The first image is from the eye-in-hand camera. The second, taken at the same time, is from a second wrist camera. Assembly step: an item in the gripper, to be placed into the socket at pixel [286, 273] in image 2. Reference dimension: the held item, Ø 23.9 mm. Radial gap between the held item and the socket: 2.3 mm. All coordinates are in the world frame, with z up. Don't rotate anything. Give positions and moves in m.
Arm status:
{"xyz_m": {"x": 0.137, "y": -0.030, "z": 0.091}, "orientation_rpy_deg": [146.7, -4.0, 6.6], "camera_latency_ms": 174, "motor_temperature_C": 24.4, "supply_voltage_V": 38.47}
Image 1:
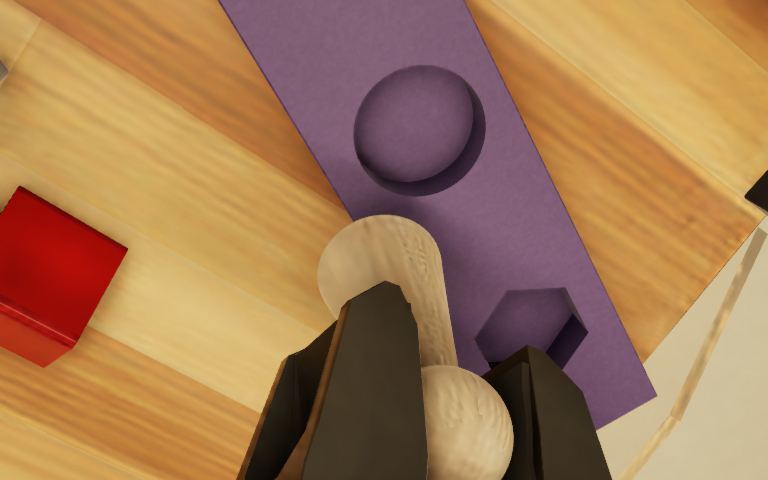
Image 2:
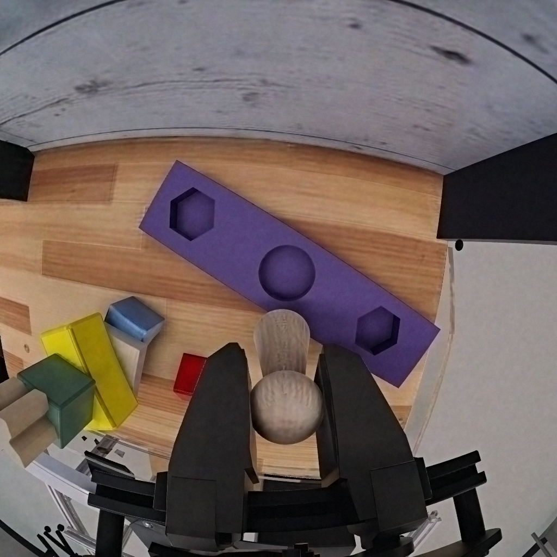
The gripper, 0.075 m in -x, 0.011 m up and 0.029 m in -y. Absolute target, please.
{"x": 0.062, "y": -0.059, "z": 0.102}
